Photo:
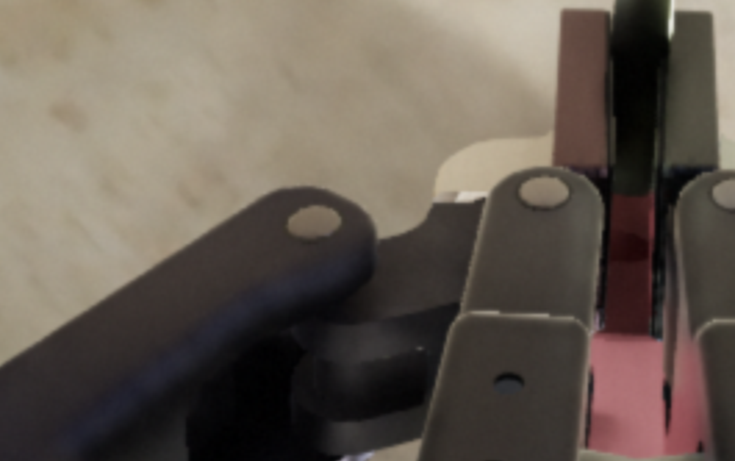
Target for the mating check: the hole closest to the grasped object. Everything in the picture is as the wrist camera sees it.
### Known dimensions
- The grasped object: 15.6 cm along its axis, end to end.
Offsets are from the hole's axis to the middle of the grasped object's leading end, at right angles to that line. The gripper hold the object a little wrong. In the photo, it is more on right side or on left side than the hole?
Right side

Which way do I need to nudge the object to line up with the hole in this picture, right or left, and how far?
Left, 2.2 mm

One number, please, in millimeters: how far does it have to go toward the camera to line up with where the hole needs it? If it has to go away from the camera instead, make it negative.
-1.6 mm

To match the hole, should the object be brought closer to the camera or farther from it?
Farther

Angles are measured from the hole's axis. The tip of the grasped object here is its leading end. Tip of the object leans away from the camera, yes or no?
No
